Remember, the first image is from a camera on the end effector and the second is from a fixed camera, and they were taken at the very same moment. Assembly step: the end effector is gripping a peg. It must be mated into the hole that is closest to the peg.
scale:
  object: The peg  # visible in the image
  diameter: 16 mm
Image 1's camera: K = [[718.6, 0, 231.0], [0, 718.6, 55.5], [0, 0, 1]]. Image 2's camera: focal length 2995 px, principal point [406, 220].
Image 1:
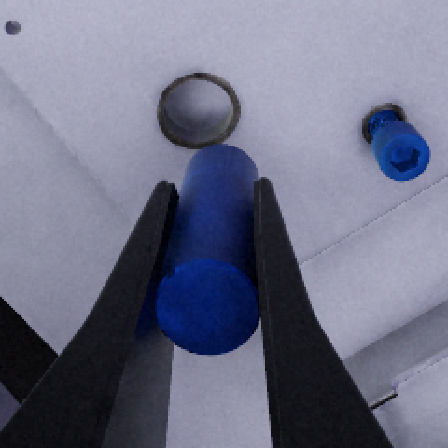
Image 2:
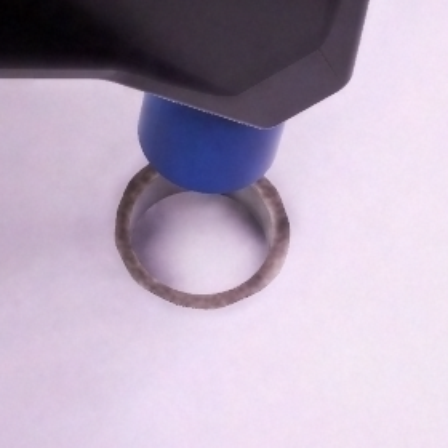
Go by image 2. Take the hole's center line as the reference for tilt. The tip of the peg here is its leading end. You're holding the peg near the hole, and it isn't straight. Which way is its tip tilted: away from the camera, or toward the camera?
toward
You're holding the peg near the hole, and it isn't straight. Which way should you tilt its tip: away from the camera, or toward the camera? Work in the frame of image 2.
away
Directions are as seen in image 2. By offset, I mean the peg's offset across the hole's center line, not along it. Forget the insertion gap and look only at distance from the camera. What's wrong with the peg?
Too close to the camera.
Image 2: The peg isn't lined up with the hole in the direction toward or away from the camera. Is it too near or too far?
Too near
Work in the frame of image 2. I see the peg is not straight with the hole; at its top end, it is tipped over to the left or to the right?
It is tipped to the right.
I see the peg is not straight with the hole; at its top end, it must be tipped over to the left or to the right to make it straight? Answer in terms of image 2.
It must be tipped to the left.
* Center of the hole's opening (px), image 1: [198, 112]
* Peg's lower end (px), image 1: [221, 178]
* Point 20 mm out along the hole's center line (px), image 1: [201, 147]
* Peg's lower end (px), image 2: [207, 135]
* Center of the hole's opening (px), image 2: [201, 228]
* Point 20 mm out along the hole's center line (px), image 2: [208, 156]
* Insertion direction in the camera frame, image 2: [-0.10, 0.42, 0.90]
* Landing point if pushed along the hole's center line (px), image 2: [196, 257]
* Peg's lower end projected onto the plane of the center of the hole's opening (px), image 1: [213, 115]
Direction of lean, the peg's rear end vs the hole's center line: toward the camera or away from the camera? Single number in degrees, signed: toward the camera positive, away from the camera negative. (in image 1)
+6
